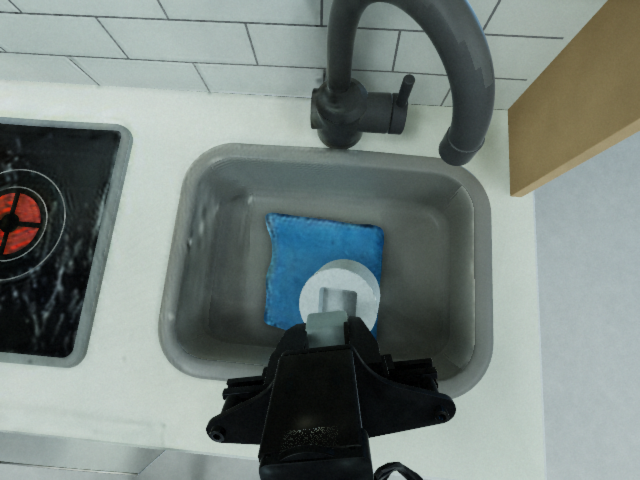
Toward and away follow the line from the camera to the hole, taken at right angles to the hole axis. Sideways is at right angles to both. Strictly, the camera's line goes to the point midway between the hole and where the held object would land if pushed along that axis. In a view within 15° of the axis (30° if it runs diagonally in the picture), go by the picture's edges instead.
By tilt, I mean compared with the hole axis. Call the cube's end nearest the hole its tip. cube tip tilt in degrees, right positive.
-11

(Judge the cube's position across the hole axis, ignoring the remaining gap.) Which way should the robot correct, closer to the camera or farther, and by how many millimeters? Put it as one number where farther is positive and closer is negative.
-3.2 mm

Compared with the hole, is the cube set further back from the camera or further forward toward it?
Further back

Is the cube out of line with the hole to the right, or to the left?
right

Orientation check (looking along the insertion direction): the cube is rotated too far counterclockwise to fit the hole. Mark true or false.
True
